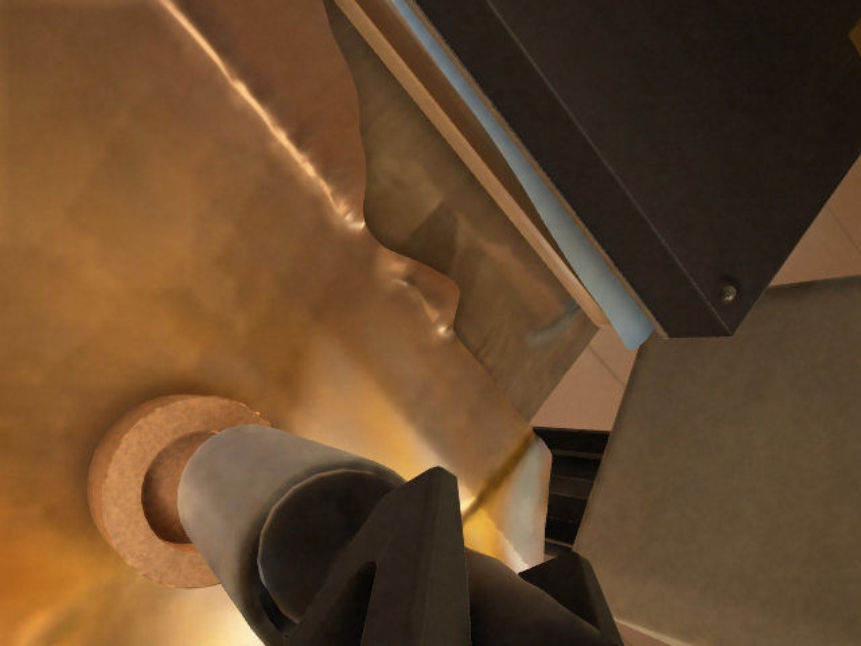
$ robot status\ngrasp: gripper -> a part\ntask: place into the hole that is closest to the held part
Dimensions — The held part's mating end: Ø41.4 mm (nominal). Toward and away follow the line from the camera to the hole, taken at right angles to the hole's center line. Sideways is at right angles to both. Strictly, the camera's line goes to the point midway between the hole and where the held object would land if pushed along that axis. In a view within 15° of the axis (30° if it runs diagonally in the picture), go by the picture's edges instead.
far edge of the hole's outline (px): (256, 512)
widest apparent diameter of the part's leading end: 143 px
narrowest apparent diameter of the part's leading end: 130 px
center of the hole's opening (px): (203, 491)
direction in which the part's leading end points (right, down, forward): [-0.41, 0.02, 0.91]
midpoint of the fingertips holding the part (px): (487, 525)
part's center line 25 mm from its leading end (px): (266, 508)

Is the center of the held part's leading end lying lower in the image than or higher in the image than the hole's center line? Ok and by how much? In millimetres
4.6 mm higher

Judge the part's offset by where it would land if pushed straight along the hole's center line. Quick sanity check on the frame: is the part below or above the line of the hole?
Above
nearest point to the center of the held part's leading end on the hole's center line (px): (245, 509)

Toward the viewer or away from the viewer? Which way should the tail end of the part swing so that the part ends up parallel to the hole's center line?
away

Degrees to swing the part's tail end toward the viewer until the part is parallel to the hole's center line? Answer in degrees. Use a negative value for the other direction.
-3
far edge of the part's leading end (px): (307, 517)
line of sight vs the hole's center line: 16°
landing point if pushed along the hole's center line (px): (205, 477)
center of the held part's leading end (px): (247, 492)
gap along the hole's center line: 49.8 mm

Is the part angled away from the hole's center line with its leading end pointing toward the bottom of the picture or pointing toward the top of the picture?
up

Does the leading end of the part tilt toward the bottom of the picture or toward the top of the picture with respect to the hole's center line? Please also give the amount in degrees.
5° up
